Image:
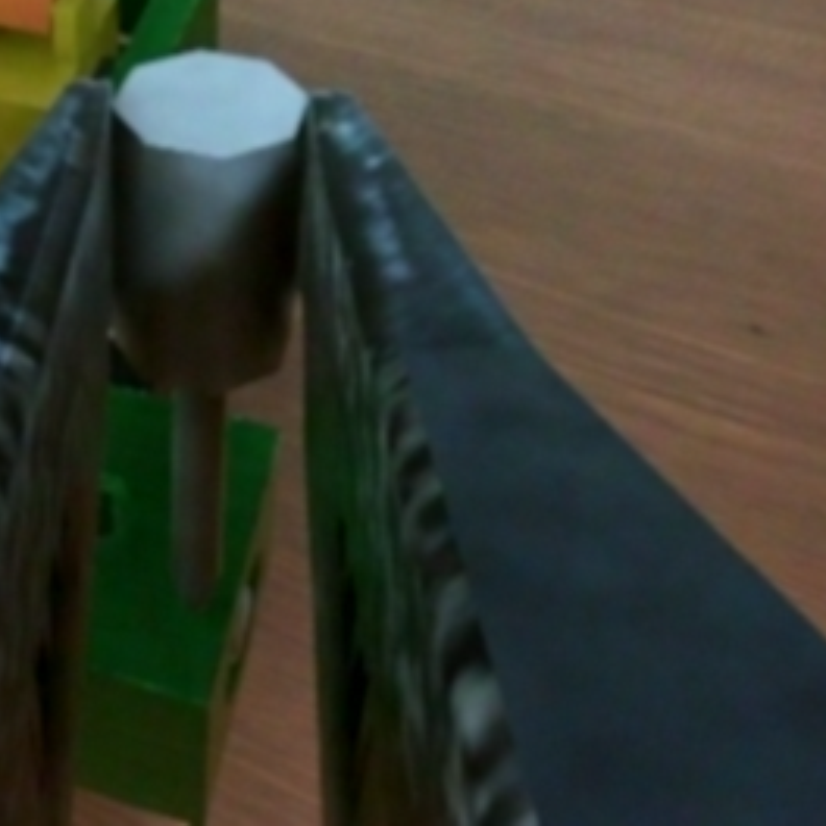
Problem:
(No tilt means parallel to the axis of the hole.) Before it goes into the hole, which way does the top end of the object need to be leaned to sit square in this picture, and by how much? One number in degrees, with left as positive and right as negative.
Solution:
2°
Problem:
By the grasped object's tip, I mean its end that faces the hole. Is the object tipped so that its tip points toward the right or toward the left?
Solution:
Its tip points toward the left.
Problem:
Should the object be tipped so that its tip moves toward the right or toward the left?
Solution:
Its tip should move toward the right.
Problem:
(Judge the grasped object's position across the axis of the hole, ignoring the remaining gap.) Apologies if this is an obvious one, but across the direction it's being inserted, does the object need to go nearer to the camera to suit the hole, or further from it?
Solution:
further
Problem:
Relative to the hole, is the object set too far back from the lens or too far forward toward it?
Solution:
Too far forward toward the lens, 10.8 mm.
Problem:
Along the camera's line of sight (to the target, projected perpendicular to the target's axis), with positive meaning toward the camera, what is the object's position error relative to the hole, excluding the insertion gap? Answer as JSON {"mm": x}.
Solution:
{"mm": 10.8}
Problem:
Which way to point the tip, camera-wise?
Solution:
Away from the camera.
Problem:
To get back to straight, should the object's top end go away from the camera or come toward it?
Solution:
Toward
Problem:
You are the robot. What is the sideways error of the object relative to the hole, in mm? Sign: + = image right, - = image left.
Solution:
+9.5 mm
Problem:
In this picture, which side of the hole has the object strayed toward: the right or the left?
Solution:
It has strayed toward the right.
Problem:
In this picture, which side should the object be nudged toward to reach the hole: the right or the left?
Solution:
It should be nudged toward the left.
